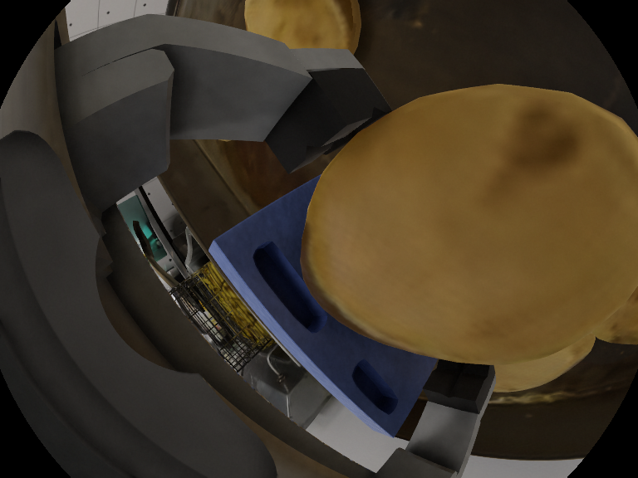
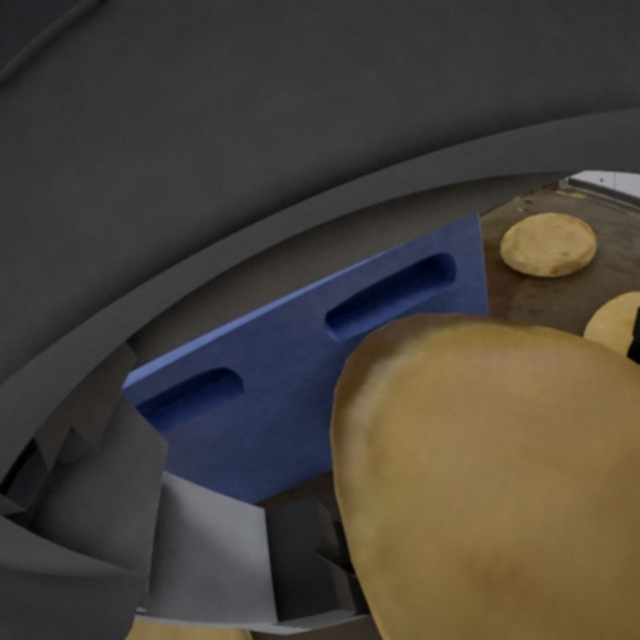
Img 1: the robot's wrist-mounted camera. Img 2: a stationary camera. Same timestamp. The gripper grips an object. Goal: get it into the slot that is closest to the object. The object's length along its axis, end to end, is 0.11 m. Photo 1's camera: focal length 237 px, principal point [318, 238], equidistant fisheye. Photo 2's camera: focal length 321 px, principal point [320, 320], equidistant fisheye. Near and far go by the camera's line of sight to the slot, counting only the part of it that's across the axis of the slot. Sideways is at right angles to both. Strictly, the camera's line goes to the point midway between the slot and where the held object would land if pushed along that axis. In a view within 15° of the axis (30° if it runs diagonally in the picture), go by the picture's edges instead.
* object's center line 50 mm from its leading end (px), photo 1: [410, 279]
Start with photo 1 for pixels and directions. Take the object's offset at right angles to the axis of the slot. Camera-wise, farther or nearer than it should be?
Farther
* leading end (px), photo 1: [320, 296]
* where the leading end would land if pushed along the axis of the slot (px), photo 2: [373, 325]
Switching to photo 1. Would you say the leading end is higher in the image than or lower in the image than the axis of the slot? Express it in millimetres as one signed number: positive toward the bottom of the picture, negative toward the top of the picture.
4.8
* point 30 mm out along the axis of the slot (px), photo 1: [332, 280]
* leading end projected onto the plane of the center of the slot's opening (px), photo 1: [313, 297]
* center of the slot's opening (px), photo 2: [395, 294]
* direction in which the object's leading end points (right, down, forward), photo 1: [-0.46, 0.28, 0.85]
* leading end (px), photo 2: [380, 334]
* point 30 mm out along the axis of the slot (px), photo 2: [458, 351]
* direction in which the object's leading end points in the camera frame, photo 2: [-0.32, -0.40, 0.86]
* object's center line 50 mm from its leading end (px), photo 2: [505, 454]
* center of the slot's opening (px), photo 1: [291, 289]
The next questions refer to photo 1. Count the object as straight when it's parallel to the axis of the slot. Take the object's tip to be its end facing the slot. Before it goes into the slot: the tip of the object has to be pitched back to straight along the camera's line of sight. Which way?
Toward the lens
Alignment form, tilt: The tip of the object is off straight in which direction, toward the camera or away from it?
The tip is off straight by 5° away from the camera.
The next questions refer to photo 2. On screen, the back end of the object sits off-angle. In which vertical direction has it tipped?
Up
